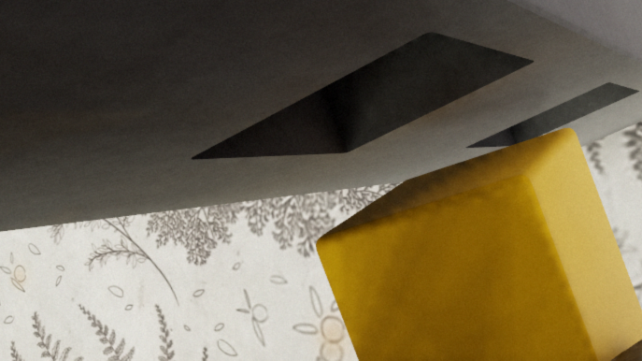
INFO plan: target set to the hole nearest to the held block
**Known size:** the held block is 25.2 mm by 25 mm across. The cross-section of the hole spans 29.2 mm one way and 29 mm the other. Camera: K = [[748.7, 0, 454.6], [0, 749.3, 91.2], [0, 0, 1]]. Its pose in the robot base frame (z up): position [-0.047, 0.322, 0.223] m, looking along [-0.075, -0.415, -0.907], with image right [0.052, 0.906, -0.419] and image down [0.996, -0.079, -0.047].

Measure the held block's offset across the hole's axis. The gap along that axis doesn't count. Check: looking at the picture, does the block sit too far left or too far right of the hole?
Too far right

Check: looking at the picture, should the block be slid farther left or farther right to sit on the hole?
Farther left

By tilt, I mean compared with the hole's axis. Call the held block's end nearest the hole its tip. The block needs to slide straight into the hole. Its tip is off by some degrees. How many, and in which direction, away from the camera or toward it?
13 degrees, toward the camera.

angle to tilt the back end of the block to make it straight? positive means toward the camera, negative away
+13°

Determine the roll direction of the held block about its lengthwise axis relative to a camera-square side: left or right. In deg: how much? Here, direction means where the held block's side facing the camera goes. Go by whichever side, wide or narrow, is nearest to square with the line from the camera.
23 degrees left

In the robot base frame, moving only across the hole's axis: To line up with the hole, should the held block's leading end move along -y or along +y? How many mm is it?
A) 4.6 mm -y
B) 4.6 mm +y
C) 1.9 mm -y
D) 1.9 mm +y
C

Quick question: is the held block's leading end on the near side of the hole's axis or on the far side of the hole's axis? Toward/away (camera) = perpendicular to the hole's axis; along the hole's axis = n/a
Far side

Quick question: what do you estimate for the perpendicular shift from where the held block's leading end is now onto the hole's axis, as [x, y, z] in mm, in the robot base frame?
[0.7, -1.9, 7.3]

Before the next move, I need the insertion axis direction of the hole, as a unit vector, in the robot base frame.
[-0.94, -0.34, 0.00]

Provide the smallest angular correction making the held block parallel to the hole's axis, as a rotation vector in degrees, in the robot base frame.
[4, -11, 6]

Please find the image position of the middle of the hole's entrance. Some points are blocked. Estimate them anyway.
(378, 105)

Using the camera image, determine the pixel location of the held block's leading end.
(453, 177)

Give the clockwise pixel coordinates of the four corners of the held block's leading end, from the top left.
(310, 240), (403, 180), (573, 123), (526, 173)

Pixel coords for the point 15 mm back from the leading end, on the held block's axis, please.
(498, 298)

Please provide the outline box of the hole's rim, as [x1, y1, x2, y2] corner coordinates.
[187, 31, 535, 159]

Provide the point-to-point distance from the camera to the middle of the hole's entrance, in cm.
8.3 cm

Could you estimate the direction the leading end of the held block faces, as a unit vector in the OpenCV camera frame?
[-0.35, -0.94, -0.02]

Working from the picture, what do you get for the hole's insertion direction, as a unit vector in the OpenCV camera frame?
[-0.36, -0.91, 0.21]

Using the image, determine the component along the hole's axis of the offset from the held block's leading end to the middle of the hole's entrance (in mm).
9.7

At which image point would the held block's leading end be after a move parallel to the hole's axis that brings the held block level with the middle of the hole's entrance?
(423, 100)
